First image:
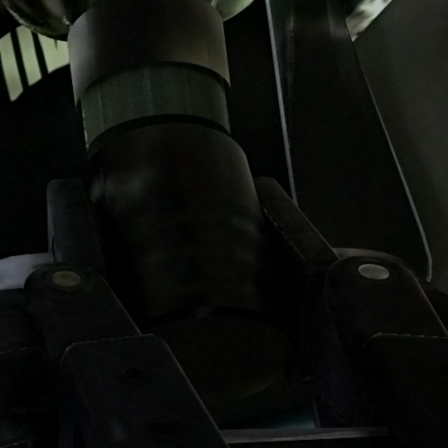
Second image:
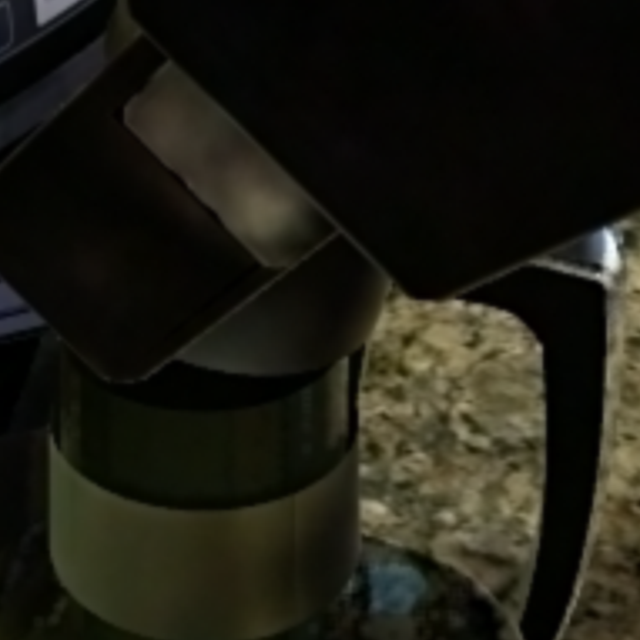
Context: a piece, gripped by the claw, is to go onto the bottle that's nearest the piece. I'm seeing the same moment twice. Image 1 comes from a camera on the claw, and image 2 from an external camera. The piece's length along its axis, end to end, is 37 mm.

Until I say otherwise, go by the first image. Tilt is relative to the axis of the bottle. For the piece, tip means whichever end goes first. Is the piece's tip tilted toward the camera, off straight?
No.
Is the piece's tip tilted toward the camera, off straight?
No.
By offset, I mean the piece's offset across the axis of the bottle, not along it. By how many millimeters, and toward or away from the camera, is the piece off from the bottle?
1.9 mm toward the camera.
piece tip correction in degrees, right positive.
3
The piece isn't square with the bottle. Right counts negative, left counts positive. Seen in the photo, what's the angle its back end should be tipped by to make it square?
3°
